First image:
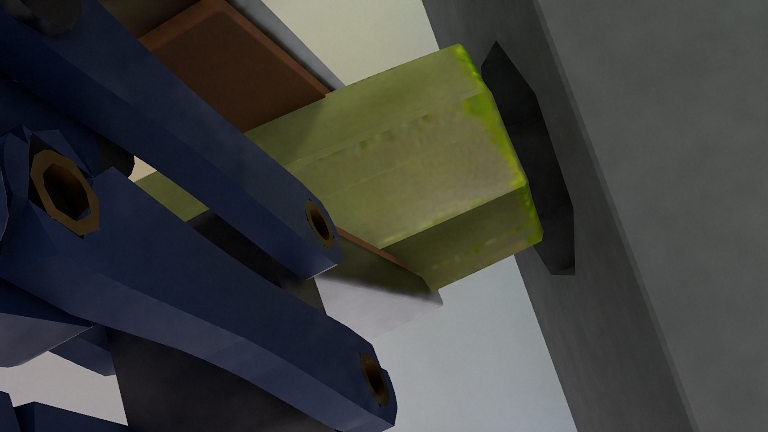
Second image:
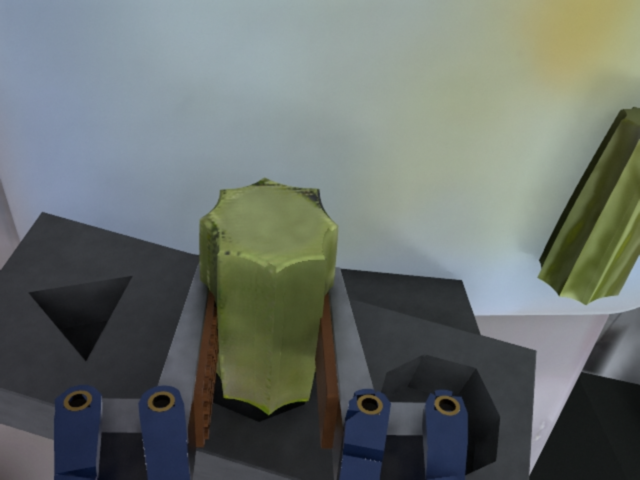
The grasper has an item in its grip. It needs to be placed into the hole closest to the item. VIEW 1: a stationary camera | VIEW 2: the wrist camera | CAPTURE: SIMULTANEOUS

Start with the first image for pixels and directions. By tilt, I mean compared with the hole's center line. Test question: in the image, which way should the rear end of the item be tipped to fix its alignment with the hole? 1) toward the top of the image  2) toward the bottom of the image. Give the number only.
1
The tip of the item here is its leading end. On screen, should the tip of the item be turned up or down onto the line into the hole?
down
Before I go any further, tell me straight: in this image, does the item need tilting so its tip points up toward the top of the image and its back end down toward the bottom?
No
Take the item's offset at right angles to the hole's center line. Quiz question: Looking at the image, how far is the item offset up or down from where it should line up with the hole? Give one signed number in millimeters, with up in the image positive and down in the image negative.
+5 mm
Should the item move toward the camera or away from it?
away
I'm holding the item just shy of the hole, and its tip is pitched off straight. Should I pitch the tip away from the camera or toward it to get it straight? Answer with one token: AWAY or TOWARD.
AWAY
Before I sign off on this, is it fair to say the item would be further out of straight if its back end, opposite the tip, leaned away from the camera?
Yes
